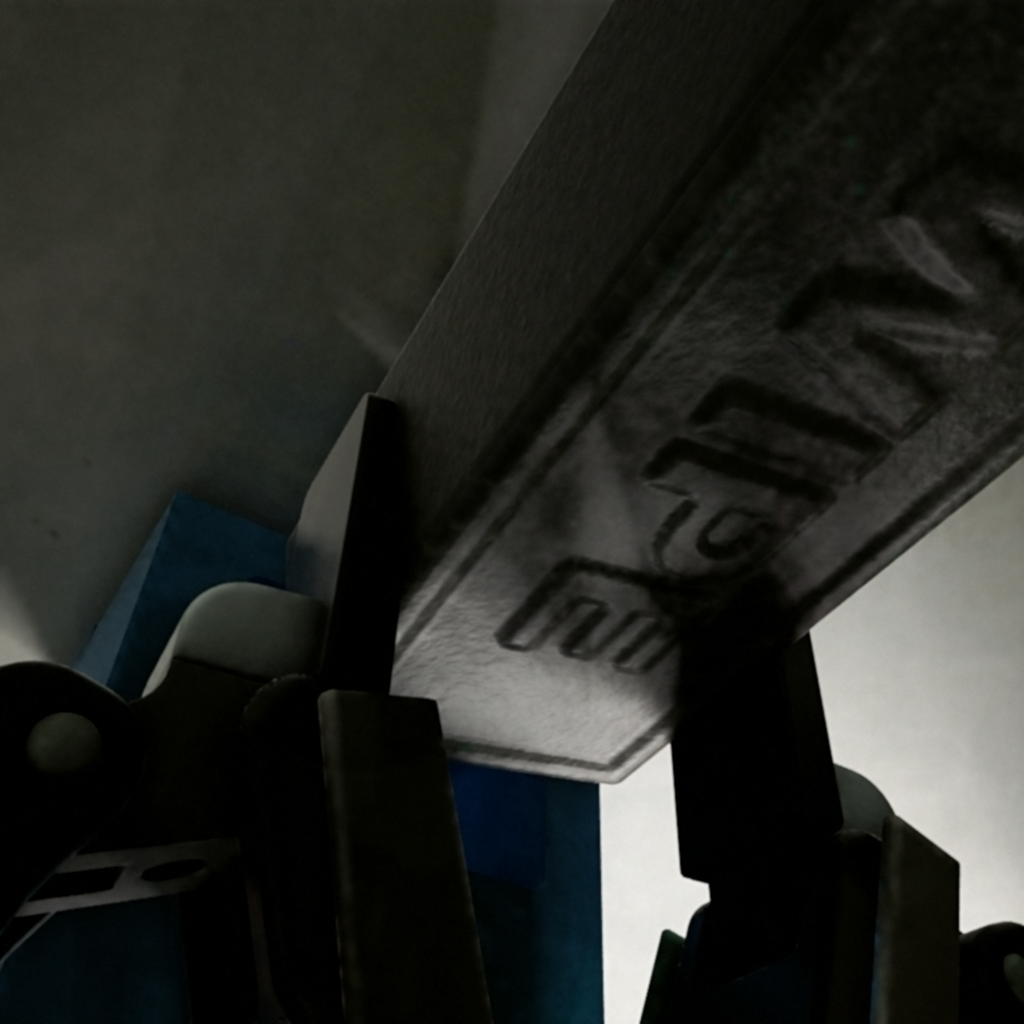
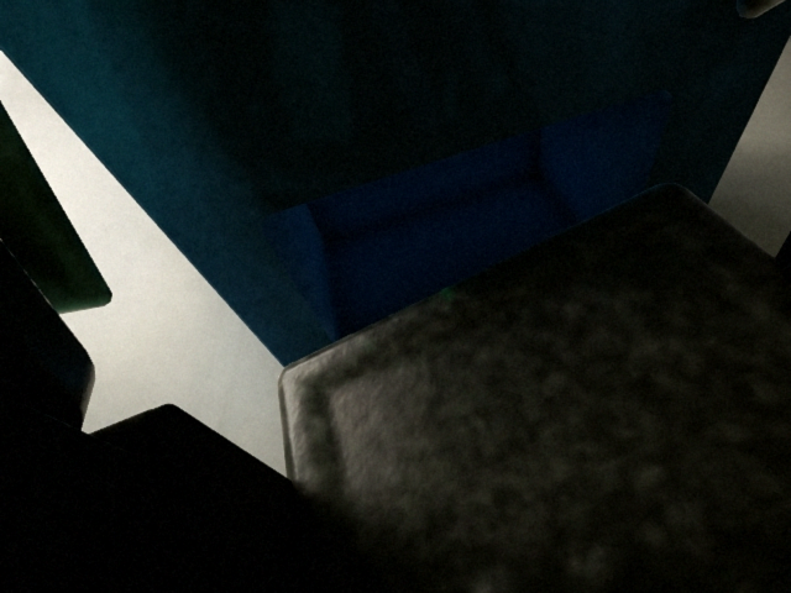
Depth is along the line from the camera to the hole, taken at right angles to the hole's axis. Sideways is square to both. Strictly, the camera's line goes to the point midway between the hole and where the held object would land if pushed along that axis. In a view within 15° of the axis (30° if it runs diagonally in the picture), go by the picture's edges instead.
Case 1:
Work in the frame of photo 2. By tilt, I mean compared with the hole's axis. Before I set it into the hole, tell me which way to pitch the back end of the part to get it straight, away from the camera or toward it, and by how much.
Toward the camera by 2.0°

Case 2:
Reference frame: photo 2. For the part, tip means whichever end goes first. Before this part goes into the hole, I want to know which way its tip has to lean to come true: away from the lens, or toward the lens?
Away from the lens

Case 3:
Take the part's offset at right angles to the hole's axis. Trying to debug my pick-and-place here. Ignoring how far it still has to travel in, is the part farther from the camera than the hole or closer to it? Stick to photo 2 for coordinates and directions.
Farther

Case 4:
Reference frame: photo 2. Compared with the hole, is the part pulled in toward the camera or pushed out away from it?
Pushed out

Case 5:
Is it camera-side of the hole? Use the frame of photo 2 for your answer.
No.

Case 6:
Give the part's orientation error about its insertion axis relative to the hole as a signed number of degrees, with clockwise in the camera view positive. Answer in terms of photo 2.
-10.3°

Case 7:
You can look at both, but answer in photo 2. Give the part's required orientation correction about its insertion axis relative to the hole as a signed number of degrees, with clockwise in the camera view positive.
10.3°

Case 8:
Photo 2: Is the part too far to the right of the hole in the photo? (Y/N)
N

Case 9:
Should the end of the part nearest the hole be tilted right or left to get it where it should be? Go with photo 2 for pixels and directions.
right
